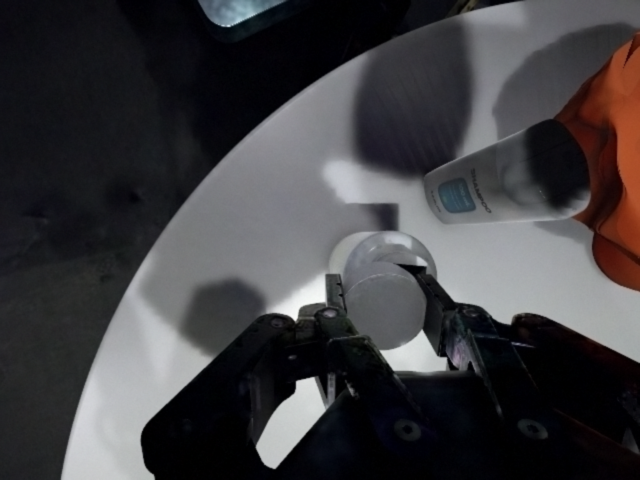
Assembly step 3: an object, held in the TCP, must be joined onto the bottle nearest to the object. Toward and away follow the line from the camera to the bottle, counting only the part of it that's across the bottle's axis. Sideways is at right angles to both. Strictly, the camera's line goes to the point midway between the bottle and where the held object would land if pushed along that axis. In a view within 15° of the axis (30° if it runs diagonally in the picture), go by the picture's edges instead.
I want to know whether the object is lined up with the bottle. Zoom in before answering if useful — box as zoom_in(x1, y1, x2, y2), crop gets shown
zoom_in(290, 200, 480, 390)
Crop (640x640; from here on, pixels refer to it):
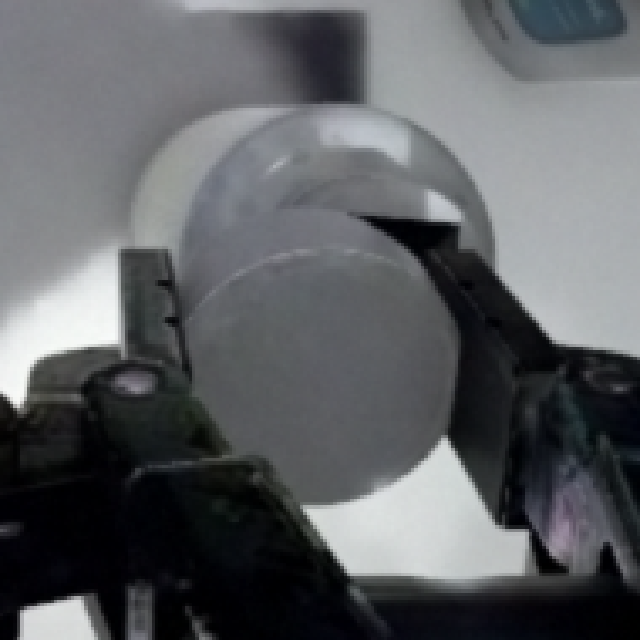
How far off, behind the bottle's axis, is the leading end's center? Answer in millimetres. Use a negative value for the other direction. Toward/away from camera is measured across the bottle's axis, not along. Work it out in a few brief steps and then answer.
Leading end at (295, 322), bottle at (387, 286)
Gap along the axis ≈ 6.7 mm
Pushed straight on, it lands at (283, 314)
Its miss has a component of 80.7 px toward the viewer
Scale that way ≈ 6.42 px/mm
Offset = 80.7 / 6.42 = 12.6 mm
Answer: -12.6
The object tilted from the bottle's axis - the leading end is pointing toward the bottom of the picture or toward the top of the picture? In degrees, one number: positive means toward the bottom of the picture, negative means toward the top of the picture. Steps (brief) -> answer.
Leading end at (295, 322)
10 mm back along its center line: (307, 358)
If it were straight, that would be at (315, 335)
The difference has a component of 24.6 px toward the bottom of the picture
At about 7.34 px/mm, that's 24.6 / 7.34 = 3.4 mm
Its back end leans asin(3.4 / 10) = 20° that way, so its leading end points toward the top of the picture
Answer: -20
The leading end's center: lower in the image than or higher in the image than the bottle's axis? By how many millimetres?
11.0 mm lower
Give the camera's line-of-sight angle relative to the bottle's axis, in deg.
21
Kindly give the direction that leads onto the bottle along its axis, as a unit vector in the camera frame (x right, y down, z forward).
[-0.10, -0.01, 0.99]
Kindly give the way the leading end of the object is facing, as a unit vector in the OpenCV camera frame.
[-0.02, -0.35, 0.94]
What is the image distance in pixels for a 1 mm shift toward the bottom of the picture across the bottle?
6.6
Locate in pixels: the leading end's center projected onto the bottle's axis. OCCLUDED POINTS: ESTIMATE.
(403, 292)
